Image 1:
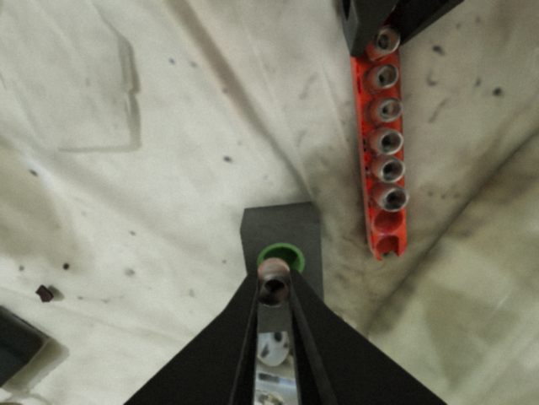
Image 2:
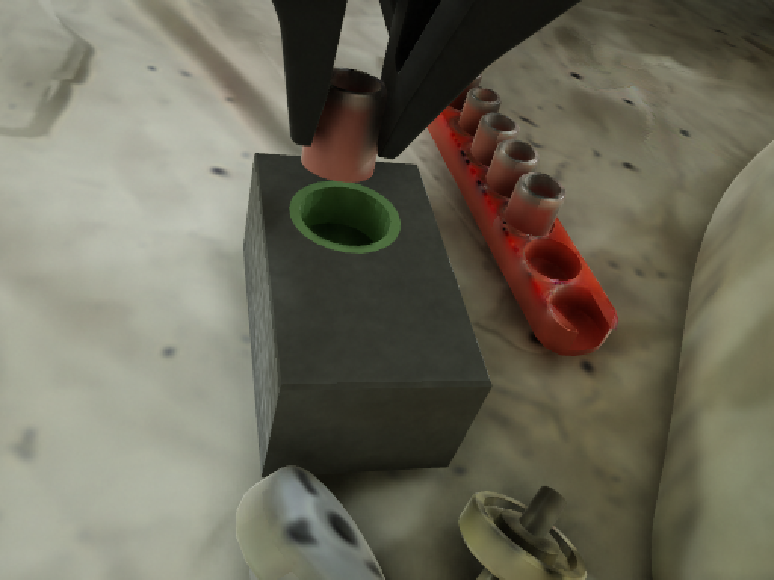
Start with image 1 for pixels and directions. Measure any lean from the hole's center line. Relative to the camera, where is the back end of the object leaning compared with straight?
Toward the camera
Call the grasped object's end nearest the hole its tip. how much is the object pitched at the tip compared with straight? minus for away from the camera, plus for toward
-10°
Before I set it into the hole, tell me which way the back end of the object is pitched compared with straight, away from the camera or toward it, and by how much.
Toward the camera by 10°
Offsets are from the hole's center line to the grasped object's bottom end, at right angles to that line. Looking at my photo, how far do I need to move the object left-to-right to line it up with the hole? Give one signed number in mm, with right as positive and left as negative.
+3.3 mm
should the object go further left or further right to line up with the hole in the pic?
further right
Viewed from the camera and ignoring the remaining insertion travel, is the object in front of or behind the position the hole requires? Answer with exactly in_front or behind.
in_front
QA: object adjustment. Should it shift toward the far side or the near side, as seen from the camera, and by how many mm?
Far side, 2.3 mm
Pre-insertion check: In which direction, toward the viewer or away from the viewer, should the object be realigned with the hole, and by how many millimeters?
Away from the viewer, 2.3 mm
